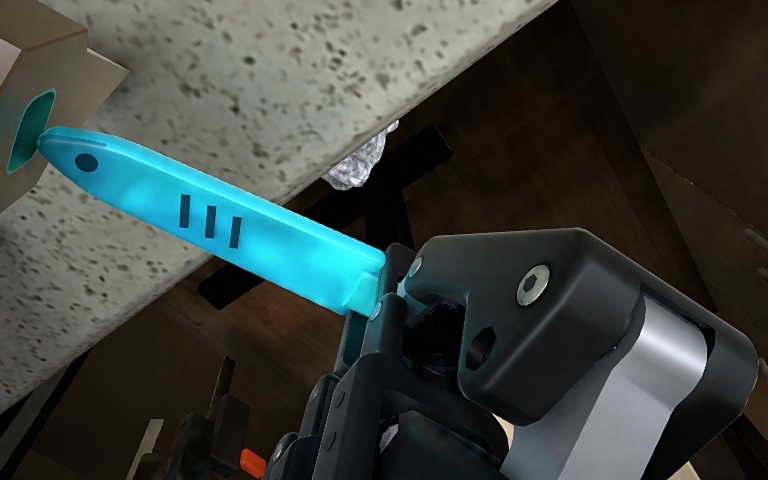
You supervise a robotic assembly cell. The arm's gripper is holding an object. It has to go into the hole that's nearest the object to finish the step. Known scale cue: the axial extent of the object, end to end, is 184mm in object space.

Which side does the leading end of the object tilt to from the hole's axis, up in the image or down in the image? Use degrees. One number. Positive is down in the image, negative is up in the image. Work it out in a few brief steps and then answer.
Leading end at (41, 136)
50 mm back along its center line: (235, 226)
If it were straight, that would be at (234, 229)
The difference has a component of 2.3 px up in the image
At about 3.63 px/mm, that's 2.3 / 3.63 = 0.6 mm
Its back end leans asin(0.6 / 50) = 1° that way, so its leading end points down in the image
Answer: 1
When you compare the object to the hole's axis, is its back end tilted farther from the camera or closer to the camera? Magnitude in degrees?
Farther, 2°
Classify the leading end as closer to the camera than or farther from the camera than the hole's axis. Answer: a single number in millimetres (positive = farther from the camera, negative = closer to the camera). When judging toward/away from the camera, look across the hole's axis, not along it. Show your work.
Leading end at (41, 136), hole at (31, 131)
Gap along the axis ≈ 2.8 mm
Pushed straight in, it lands at (28, 130)
Its miss has a component of 3.0 px closer to the camera
Scale that way ≈ 1.5 px/mm
Offset = 3.0 / 1.5 = 2.0 mm
Answer: -2.0
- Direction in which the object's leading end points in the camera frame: [-0.83, -0.43, -0.37]
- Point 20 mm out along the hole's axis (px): (114, 171)
